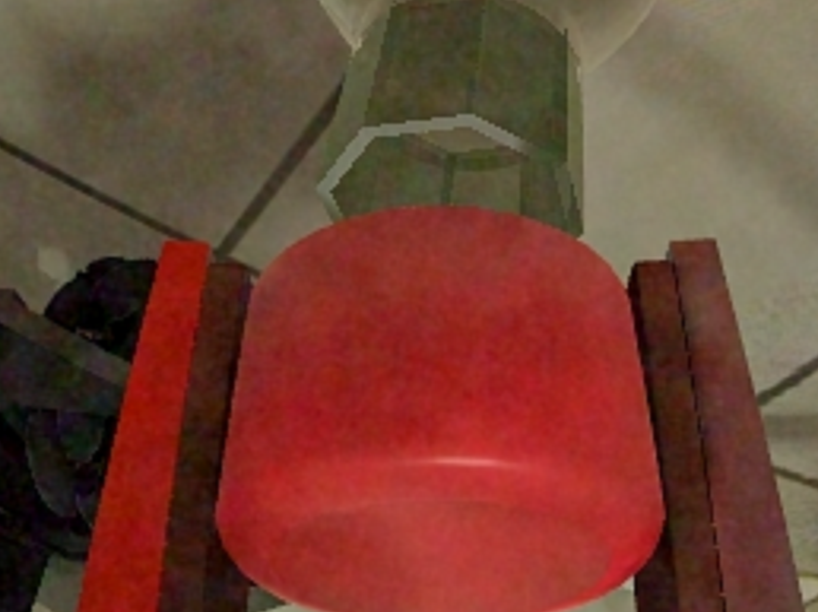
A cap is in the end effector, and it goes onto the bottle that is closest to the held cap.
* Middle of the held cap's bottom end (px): [439, 318]
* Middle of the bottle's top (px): [450, 212]
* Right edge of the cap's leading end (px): [618, 322]
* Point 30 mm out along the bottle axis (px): [414, 497]
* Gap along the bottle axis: 1.46 cm
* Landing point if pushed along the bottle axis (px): [454, 192]
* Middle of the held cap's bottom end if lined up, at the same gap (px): [434, 336]
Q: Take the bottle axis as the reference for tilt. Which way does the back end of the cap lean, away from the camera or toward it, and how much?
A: Toward the camera, 2.3 degrees.
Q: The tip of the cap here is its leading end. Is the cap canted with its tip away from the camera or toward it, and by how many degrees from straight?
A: Tip away from the camera, 2.3°
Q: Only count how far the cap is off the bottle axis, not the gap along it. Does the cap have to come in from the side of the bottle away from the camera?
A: No
